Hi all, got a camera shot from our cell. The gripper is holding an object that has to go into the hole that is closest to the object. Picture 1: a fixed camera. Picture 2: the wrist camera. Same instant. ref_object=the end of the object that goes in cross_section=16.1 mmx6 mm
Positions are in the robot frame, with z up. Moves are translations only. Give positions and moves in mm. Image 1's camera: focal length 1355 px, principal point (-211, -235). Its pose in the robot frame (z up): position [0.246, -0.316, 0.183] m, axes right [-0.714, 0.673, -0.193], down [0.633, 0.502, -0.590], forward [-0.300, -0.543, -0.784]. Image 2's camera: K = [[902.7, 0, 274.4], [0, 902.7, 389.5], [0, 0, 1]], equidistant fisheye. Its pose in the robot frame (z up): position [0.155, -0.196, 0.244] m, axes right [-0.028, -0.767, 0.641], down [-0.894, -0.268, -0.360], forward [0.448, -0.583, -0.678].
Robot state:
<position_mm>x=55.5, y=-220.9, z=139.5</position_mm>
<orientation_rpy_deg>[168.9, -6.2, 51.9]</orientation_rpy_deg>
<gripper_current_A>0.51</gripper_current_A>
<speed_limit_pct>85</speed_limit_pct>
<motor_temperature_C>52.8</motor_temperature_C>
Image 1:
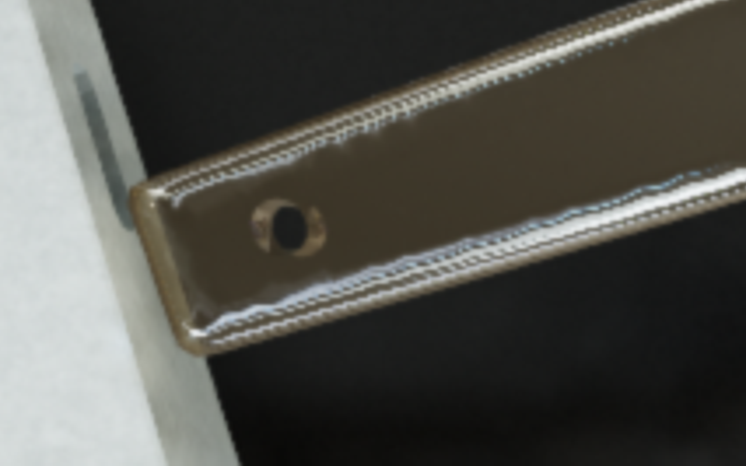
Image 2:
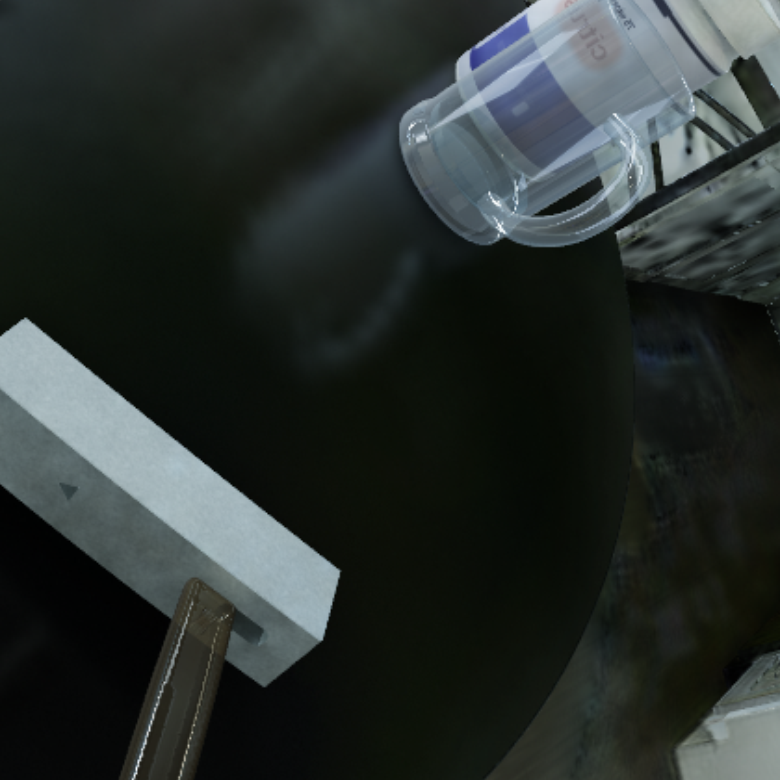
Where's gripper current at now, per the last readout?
0.51 A
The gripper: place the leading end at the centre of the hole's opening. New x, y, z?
x=48.6, y=-232.4, z=138.1
